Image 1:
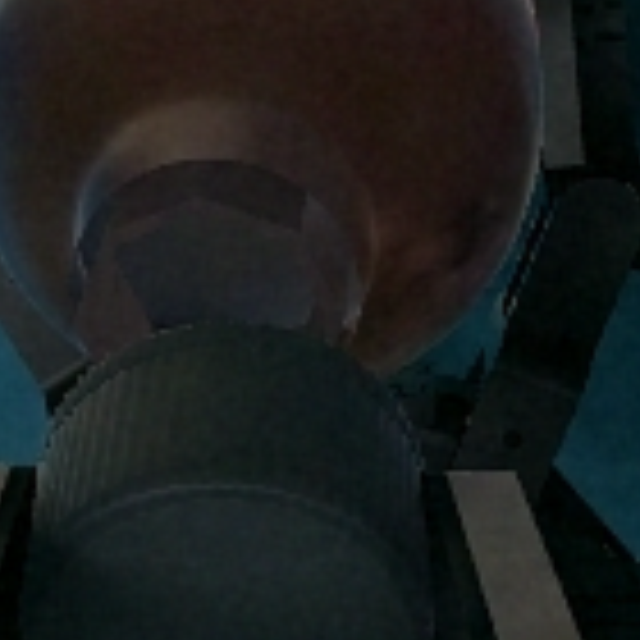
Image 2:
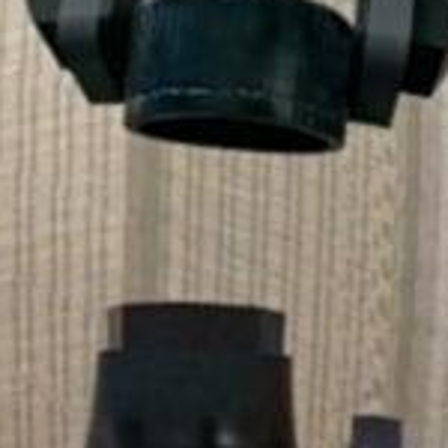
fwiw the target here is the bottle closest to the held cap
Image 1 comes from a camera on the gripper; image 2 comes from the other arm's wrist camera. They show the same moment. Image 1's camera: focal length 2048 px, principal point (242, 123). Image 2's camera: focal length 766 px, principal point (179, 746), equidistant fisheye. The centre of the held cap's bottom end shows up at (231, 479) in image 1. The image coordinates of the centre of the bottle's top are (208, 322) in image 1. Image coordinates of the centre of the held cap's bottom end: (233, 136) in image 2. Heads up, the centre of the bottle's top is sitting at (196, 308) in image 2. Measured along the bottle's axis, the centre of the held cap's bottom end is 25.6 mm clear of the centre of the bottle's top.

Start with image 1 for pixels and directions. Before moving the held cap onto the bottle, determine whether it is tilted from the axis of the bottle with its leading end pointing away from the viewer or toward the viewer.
toward

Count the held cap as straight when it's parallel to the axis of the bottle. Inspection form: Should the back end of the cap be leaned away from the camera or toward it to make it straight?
The back end should be leaned 6° toward the camera.

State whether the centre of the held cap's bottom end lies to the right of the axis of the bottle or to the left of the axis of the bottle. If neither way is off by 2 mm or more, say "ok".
right

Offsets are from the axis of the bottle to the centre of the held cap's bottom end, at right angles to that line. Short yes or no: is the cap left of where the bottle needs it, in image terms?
No

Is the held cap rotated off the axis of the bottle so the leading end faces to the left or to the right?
left
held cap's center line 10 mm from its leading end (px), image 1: (228, 562)
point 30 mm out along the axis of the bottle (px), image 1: (170, 498)
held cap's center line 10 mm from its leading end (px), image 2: (239, 71)
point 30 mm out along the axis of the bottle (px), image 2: (203, 109)
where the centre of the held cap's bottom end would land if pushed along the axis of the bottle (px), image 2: (227, 308)
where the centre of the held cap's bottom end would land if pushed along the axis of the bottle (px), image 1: (256, 331)

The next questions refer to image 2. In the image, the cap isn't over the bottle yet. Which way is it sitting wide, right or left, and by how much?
Right, 4.1 mm
